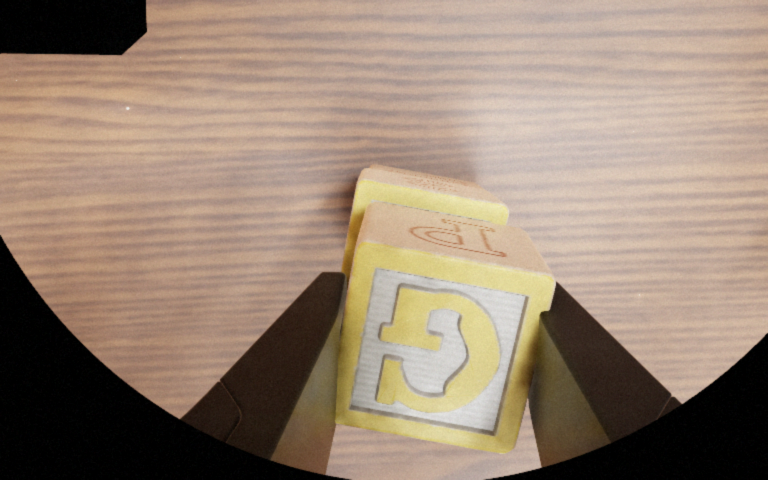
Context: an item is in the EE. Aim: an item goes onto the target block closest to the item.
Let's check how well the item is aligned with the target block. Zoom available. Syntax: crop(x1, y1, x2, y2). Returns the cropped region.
crop(140, 70, 550, 480)
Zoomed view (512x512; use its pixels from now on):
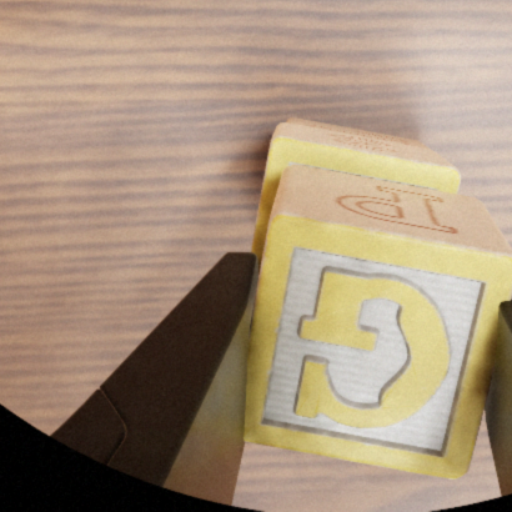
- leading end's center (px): (365,275)
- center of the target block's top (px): (349,245)
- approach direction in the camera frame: [0.00, -0.16, 0.99]
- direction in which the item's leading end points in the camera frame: [0.03, -0.24, 0.97]
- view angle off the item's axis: 18 degrees
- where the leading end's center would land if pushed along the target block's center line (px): (363,268)
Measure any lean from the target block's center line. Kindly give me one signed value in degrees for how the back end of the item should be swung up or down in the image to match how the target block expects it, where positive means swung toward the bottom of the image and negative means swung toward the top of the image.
-5°
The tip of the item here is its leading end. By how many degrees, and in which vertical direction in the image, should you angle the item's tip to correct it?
5° down
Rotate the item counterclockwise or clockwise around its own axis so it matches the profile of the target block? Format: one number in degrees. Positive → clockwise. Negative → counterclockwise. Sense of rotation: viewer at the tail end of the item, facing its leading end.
0
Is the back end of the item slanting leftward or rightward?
It slants leftward.
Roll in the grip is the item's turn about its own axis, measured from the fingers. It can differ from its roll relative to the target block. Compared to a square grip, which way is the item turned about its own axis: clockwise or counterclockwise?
clockwise
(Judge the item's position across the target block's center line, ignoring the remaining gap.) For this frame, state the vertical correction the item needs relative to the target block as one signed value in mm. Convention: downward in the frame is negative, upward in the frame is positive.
+4 mm
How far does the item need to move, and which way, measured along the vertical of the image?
4 mm toward the top
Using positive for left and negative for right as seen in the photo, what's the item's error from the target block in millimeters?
-2 mm
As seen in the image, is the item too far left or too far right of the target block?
Too far right
